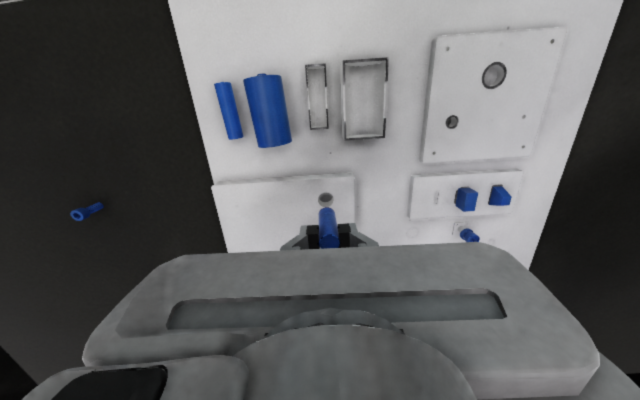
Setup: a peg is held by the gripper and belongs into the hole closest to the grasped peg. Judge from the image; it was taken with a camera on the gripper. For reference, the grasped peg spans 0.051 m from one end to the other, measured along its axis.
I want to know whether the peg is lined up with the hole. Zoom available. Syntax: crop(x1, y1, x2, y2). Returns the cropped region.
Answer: crop(260, 170, 360, 270)
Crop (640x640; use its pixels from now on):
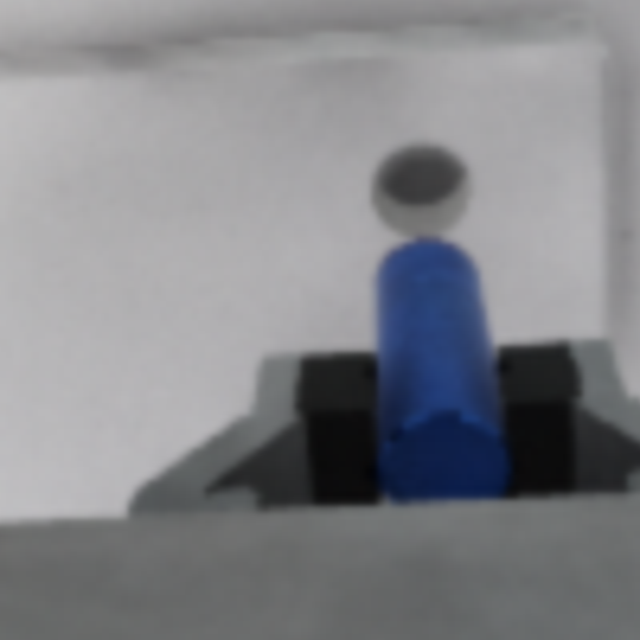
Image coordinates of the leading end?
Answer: (427, 284)
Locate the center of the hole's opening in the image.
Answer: (421, 191)
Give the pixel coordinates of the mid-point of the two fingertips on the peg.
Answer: (437, 389)
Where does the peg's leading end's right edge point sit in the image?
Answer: (481, 280)
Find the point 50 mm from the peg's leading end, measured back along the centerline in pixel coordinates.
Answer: (444, 467)
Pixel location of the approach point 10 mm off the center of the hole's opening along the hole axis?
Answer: (423, 215)
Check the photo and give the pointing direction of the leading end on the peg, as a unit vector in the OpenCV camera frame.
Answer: [-0.01, -0.37, 0.93]
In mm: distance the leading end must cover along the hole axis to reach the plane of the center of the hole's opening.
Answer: Can't tell exactly from this far: probably 11 to 37 mm. A closer look would settle it.
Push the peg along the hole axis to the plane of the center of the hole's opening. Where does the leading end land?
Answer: (420, 203)
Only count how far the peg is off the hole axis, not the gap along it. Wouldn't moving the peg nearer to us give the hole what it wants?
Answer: Yes
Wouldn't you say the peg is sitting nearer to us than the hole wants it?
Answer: No
